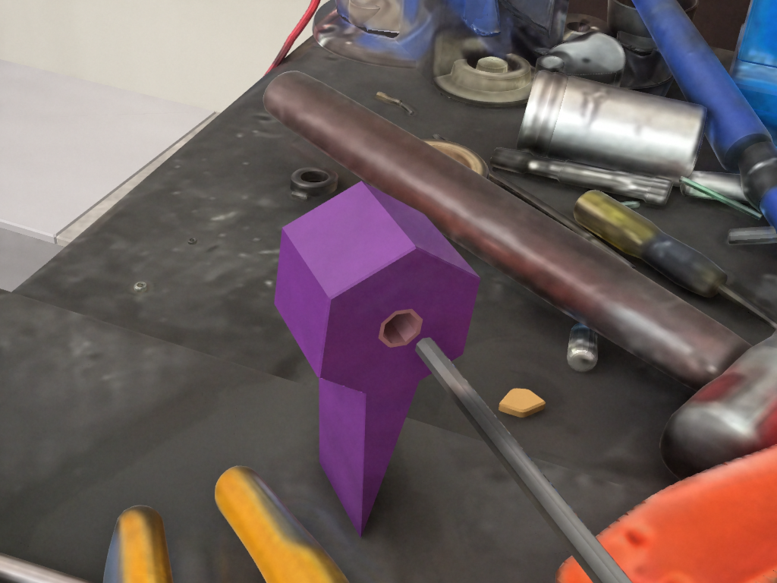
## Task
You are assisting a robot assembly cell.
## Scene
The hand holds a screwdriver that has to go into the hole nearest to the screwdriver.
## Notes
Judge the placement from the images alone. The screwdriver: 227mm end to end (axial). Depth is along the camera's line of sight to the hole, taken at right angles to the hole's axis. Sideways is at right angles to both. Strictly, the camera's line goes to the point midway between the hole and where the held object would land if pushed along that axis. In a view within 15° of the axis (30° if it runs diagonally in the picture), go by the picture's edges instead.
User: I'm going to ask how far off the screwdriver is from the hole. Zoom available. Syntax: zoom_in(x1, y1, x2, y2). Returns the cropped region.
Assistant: zoom_in(350, 260, 510, 420)
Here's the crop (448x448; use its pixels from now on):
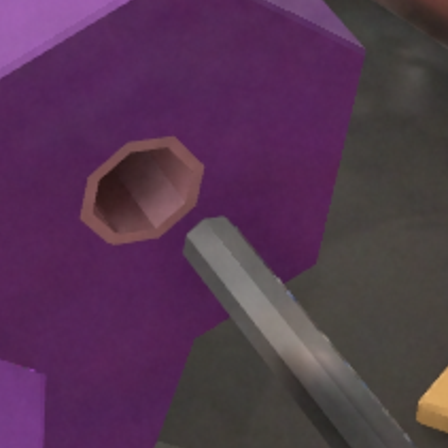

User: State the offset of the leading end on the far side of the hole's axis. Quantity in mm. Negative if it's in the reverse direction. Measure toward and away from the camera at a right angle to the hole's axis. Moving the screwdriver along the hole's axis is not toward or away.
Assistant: -0.6

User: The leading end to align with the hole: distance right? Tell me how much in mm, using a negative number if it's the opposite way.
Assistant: -2.2

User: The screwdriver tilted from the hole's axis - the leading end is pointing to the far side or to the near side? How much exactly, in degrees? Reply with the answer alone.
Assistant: 0.3° to the far side

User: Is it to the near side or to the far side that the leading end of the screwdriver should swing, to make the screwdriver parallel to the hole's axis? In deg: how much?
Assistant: 0.3° to the near side

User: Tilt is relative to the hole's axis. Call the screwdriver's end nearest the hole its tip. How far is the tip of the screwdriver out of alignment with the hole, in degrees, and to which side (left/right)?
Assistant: 1.7 degrees, left

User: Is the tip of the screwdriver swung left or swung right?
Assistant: It's swung left.

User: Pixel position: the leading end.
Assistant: (207, 237)

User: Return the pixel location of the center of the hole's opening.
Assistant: (142, 191)

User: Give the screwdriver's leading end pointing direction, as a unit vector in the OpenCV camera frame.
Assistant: [-0.43, -0.53, 0.73]

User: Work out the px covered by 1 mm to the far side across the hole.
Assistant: 8.1

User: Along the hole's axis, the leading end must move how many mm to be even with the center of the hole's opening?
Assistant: 9.5 mm

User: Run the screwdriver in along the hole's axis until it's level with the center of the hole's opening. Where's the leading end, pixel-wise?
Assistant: (159, 173)

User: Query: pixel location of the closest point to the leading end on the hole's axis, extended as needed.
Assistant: (189, 256)
